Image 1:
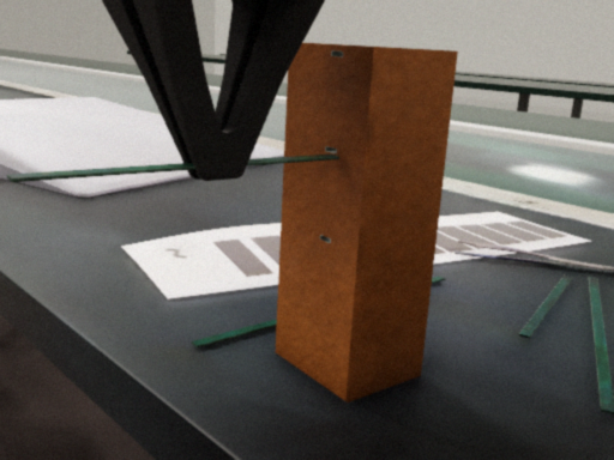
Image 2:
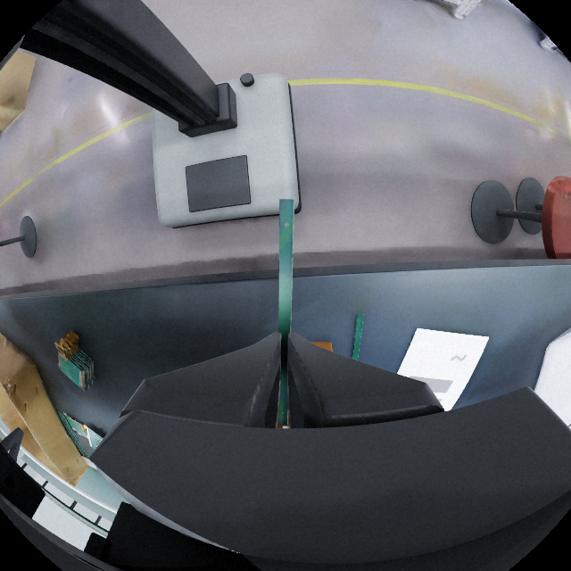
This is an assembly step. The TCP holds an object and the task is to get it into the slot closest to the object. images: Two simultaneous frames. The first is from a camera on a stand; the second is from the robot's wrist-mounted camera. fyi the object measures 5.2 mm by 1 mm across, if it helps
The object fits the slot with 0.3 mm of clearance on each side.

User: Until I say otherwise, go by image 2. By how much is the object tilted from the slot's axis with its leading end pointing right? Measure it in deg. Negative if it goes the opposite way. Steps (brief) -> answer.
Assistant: Leading end at (282, 424)
50 mm back along its center line: (284, 346)
If it were straight, that would be at (283, 346)
The difference has a component of 0.4 px right
At about 2.38 px/mm, that's 0.4 / 2.38 = 0.2 mm
Its tail end leans asin(0.2 / 50) = 0° that way
=> 0
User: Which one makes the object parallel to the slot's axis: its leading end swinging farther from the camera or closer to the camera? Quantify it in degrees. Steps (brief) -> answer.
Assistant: If it were straight, the object would be seen about 40° from end-on
It's seen about 40° from end-on
Its tail end leans 40 - 40 = 0°
=> 0°
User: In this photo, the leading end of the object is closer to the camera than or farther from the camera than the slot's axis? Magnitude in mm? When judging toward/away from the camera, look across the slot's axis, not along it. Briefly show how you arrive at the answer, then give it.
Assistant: Image 2: leading end at (282, 424), slot at (288, 427)
Image 1: leading end at (335, 156), slot at (331, 150)
Let g be the gap along the axis, d the offset away from image 2's camera, and s the offset to the right in image 2
s ≈ -3.1 mm
In image 2 it looks 1.9 mm out along the axis: 0.64 g + 0.77 d + 0.01 s = 1.9
In image 1 it looks 2.4 mm across the axis (down is positive): 0.99 d - 0.14 s = 2.4
Solving: g = 0.6 mm, d = 2.0 mm
=> Farther, 2.0 mm
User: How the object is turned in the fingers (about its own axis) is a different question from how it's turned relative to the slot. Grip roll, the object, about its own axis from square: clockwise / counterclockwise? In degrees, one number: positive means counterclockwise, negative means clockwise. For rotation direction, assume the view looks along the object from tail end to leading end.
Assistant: -6
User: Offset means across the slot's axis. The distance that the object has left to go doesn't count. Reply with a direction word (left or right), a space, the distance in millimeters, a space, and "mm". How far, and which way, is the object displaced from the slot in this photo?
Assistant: left 3.1 mm
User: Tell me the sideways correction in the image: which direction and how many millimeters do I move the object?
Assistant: Right, 3.1 mm
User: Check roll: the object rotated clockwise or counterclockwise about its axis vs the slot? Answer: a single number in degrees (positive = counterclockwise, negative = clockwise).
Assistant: -2
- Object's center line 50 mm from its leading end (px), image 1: (210, 164)
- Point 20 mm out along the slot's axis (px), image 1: (285, 153)
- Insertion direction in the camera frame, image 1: [0.80, -0.12, 0.59]
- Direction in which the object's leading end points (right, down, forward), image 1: [0.80, -0.12, 0.59]
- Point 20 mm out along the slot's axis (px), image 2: (289, 401)
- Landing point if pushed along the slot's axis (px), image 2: (282, 424)
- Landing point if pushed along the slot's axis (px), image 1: (336, 156)
